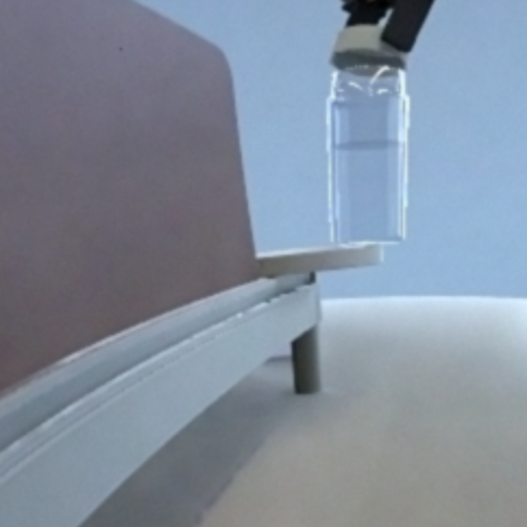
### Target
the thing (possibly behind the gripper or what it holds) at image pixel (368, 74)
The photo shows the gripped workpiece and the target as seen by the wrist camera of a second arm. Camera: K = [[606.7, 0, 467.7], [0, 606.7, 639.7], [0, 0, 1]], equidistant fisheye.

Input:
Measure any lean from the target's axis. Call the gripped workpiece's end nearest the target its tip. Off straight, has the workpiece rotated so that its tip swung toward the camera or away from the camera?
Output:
Toward the camera
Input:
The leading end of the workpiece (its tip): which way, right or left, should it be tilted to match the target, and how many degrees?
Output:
Right, 10°
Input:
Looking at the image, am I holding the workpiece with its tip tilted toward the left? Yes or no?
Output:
Yes
